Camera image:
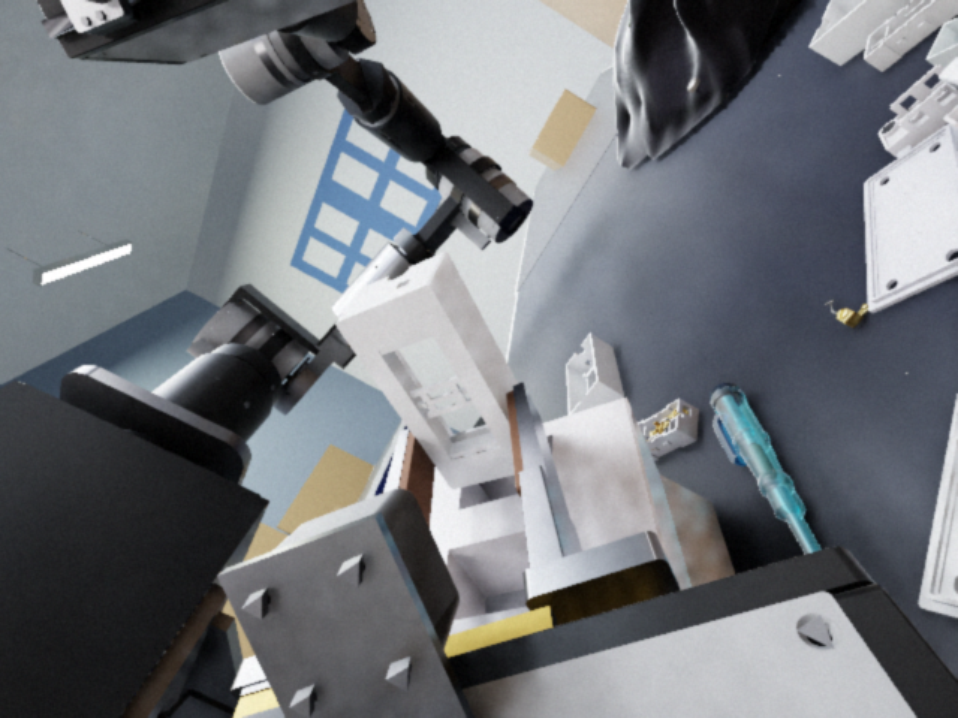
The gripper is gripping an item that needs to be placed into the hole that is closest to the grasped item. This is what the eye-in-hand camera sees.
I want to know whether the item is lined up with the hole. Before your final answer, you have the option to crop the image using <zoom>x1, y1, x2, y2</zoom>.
<zoom>260, 220, 620, 580</zoom>
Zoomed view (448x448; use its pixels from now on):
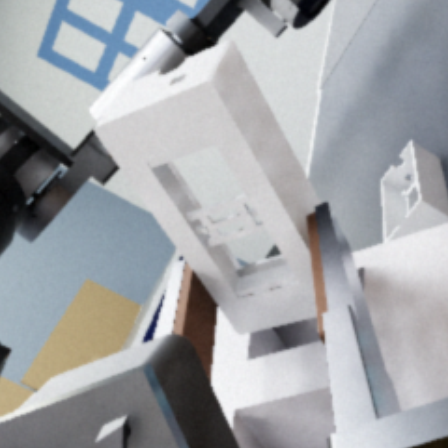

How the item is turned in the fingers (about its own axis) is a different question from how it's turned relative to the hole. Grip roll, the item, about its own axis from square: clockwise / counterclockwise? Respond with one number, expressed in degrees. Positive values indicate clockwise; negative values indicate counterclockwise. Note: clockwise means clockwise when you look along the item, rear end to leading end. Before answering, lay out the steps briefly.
Across its leading end, its midline runs from (242, 310) to (349, 282)
Square in the fingers, that would run from (241, 316) to (348, 276)
So it's rolled about 9° clockwise
Answer: +9

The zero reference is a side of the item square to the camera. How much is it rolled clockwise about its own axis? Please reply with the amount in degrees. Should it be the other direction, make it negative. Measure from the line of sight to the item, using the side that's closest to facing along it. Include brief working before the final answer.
Across its leading end, its midline runs from (242, 310) to (349, 282)
Square to the camera, that would run from (243, 328) to (343, 265)
So it's rolled about 28° clockwise
Answer: +28

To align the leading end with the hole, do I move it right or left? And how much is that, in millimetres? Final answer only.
right, 0.3 mm

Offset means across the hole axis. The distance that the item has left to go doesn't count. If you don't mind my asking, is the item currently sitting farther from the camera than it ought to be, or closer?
farther

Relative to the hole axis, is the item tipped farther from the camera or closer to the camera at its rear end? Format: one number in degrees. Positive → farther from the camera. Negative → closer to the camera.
-1

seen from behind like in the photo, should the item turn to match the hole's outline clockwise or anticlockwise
anticlockwise

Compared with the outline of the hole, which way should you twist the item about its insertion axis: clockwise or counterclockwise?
Twist it counterclockwise.

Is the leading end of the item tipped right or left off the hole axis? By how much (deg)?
left, 1°
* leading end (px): (293, 296)
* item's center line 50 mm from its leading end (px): (215, 169)
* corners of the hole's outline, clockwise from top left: (253, 300), (364, 266), (367, 328), (243, 361)
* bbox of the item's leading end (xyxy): [236, 257, 350, 337]
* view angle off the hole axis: 51°
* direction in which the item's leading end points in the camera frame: [0.44, 0.78, 0.45]
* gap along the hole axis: 3.9 mm
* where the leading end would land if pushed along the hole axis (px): (299, 305)
